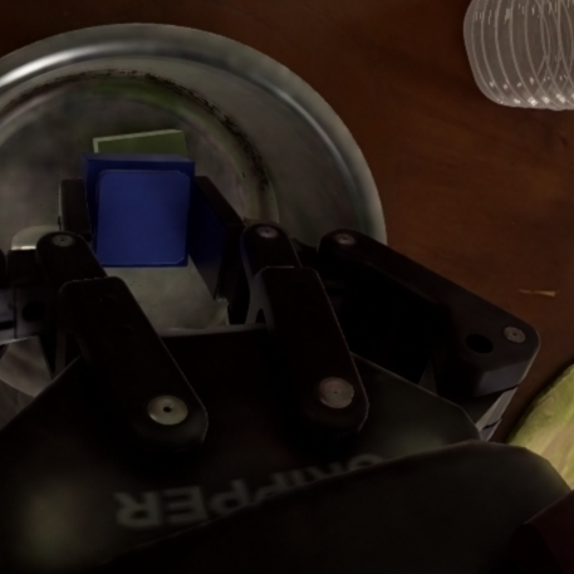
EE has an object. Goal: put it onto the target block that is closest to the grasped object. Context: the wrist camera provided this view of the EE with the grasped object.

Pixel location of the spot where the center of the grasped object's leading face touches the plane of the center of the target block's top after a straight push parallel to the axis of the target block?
[120, 192]
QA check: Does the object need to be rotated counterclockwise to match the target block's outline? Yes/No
Yes
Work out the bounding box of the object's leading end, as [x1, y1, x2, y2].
[76, 152, 178, 249]
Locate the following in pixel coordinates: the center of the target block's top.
[145, 180]
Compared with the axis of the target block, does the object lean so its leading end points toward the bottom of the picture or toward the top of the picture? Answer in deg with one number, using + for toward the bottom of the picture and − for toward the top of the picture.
0
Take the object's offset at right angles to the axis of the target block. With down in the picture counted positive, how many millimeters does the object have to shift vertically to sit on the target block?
-4 mm
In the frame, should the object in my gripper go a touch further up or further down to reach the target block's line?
up
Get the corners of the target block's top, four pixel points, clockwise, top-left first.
[97, 141], [185, 131], [192, 218], [105, 230]
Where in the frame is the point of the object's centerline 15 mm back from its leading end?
[137, 212]
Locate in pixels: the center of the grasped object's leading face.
[127, 202]
